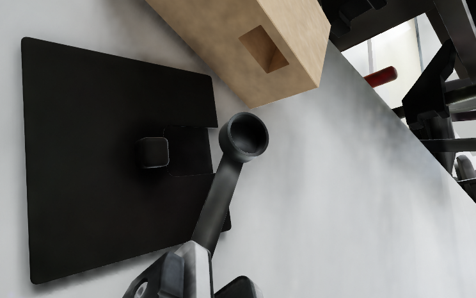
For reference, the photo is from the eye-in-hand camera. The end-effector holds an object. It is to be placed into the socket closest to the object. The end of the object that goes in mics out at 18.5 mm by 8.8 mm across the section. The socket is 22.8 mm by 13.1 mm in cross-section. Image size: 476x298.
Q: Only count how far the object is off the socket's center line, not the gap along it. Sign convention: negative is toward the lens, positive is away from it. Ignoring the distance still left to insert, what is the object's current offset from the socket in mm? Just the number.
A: 7.5

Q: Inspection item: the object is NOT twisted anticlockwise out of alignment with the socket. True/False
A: False

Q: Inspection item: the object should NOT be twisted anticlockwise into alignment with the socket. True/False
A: True

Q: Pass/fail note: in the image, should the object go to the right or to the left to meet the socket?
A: To the left

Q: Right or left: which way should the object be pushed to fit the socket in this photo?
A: It should be pushed to the left.
